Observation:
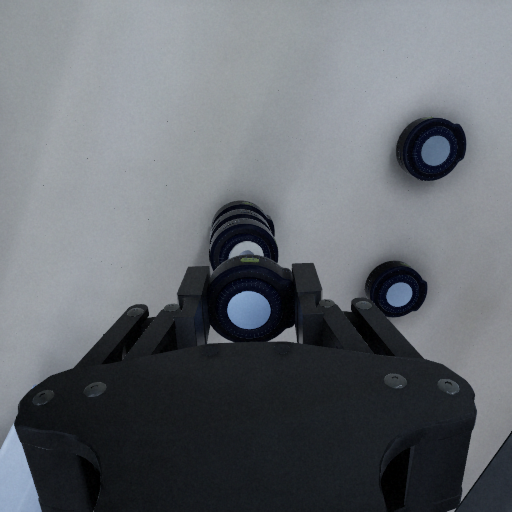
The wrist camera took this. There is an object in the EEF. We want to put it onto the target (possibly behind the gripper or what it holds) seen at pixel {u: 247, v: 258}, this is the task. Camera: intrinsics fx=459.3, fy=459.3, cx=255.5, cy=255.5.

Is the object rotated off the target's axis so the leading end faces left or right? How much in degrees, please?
Right, 6°
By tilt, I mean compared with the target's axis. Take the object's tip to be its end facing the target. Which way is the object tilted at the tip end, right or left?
Right
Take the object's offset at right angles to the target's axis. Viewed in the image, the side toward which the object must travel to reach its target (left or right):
Right
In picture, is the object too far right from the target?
No
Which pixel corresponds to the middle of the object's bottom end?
[252, 292]
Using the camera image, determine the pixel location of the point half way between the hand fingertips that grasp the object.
[252, 292]
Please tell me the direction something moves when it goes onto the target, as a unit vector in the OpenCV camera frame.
[-0.09, -0.33, 0.94]
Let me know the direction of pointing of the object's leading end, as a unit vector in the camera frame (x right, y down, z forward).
[0.01, -0.39, 0.92]
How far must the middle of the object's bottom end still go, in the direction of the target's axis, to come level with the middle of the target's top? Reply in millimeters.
35.3 mm
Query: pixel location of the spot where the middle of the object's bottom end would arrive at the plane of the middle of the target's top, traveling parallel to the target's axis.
[245, 257]
